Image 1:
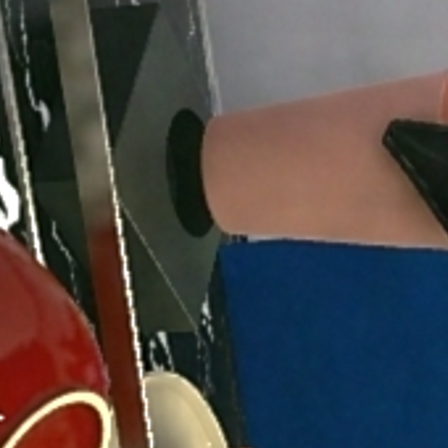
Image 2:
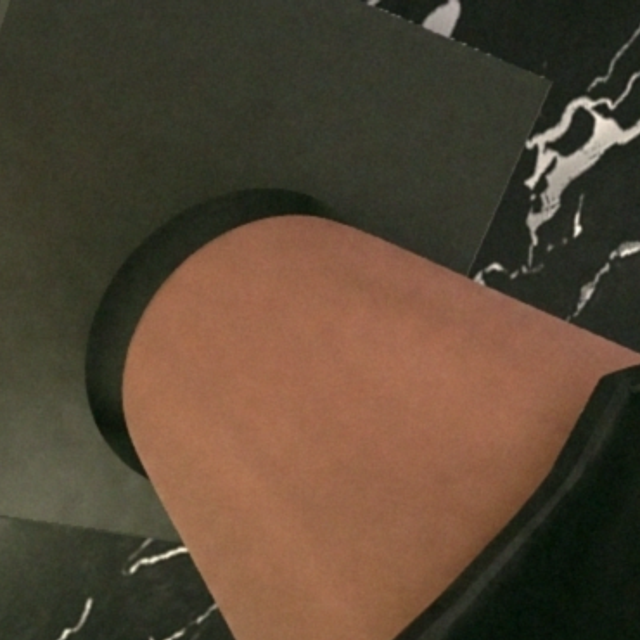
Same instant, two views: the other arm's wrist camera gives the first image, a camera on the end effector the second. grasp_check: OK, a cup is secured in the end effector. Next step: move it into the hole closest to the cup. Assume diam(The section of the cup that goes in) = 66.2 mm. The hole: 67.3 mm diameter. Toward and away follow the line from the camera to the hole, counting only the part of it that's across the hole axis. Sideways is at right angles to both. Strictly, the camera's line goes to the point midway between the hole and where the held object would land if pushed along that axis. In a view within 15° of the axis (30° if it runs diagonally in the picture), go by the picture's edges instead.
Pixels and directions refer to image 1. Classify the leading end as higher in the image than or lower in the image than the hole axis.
lower
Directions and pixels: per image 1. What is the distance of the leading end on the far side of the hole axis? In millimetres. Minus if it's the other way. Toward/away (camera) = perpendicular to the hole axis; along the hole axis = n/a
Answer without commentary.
-6.8
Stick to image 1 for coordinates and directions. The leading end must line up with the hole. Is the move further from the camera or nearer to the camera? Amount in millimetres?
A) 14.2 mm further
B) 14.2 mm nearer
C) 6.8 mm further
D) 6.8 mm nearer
C
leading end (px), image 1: (223, 175)
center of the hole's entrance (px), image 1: (193, 174)
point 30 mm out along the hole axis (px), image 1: (244, 171)
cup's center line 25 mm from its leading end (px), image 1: (267, 172)
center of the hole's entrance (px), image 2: (242, 346)
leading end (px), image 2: (270, 364)
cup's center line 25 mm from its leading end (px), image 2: (331, 422)
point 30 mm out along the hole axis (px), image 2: (310, 409)
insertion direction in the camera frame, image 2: [-0.46, -0.41, 0.79]
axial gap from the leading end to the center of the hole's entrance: 20.2 mm
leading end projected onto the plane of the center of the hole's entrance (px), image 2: (225, 323)
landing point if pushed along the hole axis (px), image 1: (188, 177)
